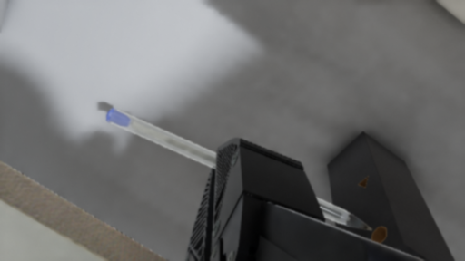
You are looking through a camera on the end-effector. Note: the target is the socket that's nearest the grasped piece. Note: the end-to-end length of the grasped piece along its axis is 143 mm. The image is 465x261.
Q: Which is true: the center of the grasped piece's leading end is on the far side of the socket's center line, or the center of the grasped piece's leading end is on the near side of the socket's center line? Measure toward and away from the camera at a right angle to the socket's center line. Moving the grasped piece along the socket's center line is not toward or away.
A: Far side

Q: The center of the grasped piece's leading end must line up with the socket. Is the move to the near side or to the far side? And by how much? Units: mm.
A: Near side, 4 mm

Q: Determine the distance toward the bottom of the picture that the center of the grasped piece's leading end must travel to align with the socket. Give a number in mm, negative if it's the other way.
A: 0

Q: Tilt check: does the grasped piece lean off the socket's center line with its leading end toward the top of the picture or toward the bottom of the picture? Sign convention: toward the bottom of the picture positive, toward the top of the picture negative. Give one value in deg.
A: -10

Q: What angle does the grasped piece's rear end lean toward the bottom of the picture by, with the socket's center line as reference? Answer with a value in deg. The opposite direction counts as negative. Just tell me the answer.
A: 10

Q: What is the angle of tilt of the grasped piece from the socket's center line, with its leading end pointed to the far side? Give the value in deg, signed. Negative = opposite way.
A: -7

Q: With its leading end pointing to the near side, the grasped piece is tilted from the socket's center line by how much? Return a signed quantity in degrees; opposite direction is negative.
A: 7

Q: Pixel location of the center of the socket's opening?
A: [379, 235]

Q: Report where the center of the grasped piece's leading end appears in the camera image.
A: [371, 229]

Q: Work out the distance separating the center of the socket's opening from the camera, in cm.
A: 19.2 cm

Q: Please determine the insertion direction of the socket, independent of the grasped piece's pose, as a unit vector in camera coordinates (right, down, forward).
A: [0.82, 0.56, 0.15]

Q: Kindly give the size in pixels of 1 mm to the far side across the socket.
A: 1.4

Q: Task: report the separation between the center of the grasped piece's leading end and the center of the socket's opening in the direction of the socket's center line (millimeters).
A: 2 mm

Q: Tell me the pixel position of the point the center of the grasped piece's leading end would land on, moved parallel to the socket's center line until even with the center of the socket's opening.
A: [374, 231]

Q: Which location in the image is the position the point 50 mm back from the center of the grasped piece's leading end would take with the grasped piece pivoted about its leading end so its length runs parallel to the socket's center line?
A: [293, 176]
